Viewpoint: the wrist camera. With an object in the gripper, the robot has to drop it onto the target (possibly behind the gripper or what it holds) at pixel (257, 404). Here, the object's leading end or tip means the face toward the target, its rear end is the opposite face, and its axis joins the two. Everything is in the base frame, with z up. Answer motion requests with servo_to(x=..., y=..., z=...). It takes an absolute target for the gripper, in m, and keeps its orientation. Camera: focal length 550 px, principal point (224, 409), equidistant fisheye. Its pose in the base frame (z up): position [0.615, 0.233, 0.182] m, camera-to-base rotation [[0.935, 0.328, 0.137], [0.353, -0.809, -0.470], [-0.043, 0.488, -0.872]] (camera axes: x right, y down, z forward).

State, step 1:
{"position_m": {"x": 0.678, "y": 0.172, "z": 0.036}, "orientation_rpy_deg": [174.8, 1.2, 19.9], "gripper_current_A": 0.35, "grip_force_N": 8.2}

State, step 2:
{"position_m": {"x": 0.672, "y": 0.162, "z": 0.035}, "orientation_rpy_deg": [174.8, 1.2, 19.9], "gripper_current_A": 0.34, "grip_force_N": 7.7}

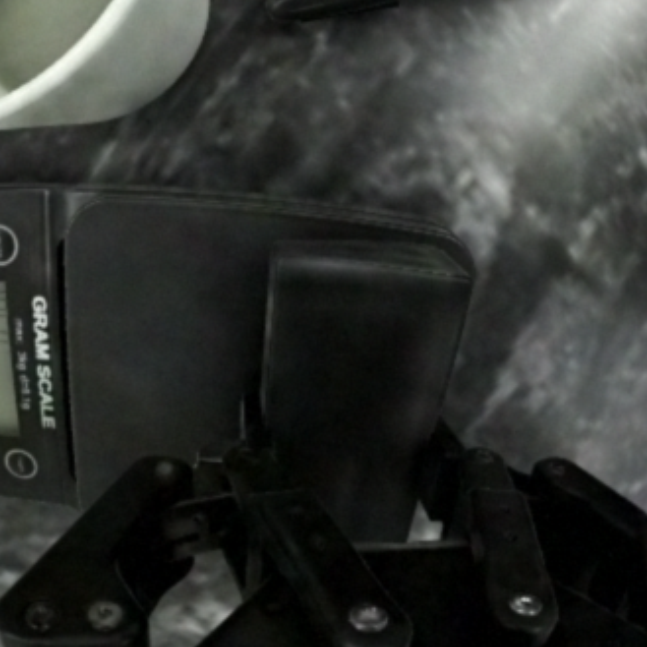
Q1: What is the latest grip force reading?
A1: 7.7 N

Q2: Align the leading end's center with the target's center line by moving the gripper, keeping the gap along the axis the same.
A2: servo_to(x=0.648, y=0.157, z=0.035)

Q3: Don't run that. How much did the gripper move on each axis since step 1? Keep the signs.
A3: {"x": -0.006, "y": -0.010, "z": -0.001}
